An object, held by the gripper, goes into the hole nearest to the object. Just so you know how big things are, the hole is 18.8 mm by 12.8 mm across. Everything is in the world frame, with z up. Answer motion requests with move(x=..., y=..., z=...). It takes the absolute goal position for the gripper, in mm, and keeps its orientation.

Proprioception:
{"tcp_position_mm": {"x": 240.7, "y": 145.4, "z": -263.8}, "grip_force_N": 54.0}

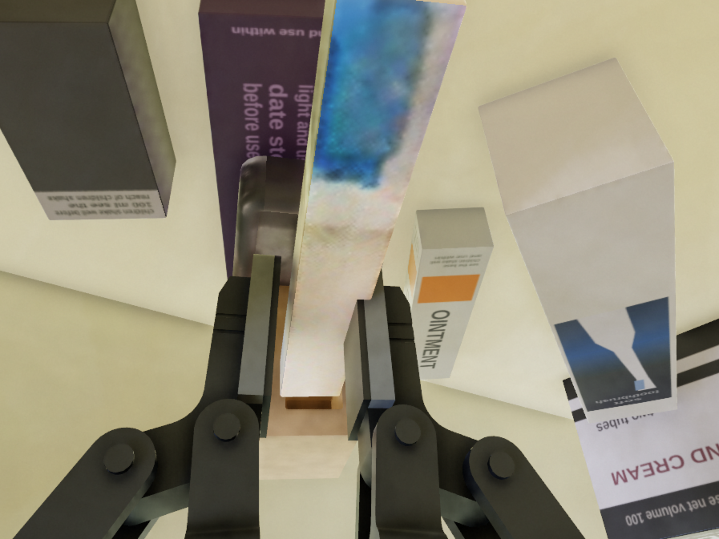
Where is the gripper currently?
{"x": 240.7, "y": 145.4, "z": -263.8}
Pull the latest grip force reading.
54.0 N
